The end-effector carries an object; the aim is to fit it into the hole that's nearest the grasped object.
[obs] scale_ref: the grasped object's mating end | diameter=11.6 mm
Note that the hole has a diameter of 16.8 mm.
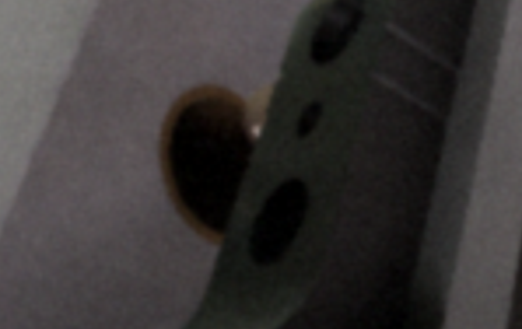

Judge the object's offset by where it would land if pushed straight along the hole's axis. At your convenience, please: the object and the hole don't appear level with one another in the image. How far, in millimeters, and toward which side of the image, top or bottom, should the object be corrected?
Toward the bottom, 2.6 mm
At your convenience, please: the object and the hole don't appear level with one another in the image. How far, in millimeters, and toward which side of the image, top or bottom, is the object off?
Toward the top, 2.6 mm
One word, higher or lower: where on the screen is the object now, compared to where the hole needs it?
higher
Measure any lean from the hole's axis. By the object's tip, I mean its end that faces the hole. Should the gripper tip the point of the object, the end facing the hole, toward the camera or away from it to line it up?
Toward the camera
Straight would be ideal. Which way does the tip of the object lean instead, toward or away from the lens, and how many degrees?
Away from the lens, 12°
